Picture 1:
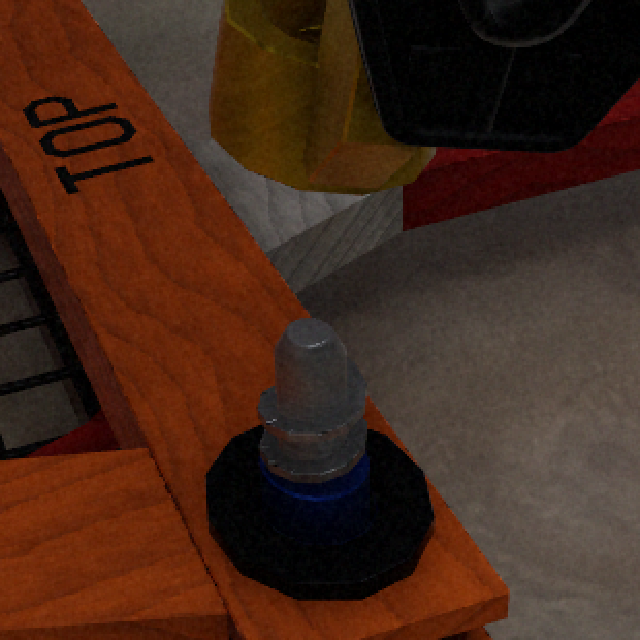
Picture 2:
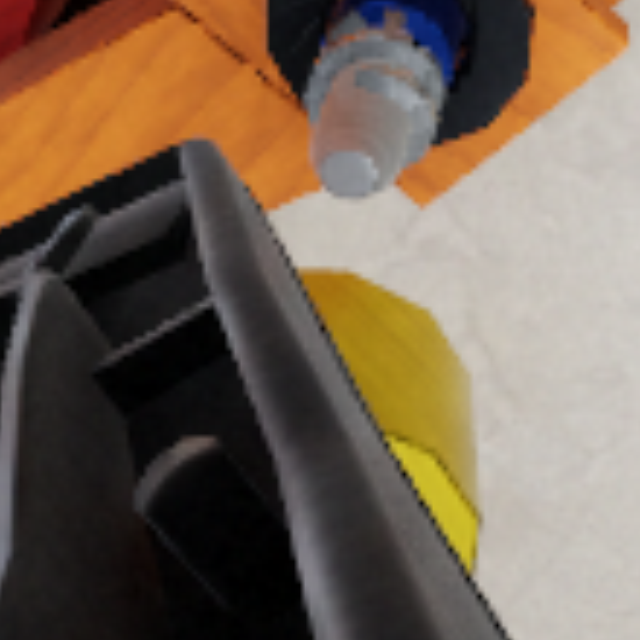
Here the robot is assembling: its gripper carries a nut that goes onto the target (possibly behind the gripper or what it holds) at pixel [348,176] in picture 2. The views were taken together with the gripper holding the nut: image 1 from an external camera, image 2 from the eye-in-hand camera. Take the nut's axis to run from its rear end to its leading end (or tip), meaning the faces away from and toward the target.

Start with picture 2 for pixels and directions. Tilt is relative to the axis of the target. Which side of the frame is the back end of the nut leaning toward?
Right

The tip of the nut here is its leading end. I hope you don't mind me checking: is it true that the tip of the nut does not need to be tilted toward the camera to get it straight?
No

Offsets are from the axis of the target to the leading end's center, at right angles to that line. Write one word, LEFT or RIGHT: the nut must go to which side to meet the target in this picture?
LEFT
